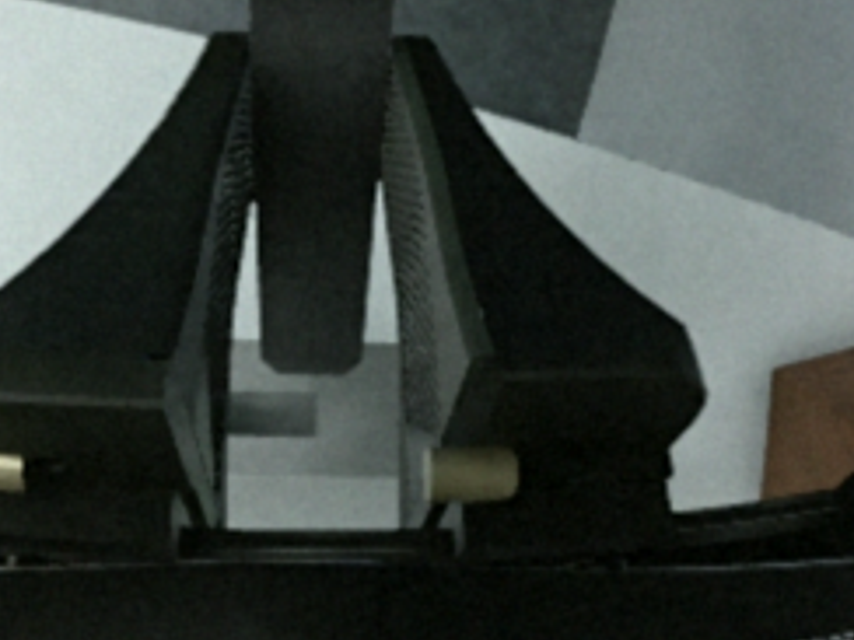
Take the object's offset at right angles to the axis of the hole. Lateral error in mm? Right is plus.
8.4 mm

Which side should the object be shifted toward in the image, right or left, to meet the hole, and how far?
Left, 8.4 mm

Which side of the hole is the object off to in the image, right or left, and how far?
Right, 8.4 mm

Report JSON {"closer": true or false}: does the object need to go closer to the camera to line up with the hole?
{"closer": true}

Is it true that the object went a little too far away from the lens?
Yes

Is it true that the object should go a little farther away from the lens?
No

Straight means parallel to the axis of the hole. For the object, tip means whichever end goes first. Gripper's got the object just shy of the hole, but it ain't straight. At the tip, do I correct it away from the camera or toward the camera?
Away

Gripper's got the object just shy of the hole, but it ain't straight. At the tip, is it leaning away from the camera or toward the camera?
Toward

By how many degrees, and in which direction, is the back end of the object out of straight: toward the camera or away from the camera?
4°, away from the camera
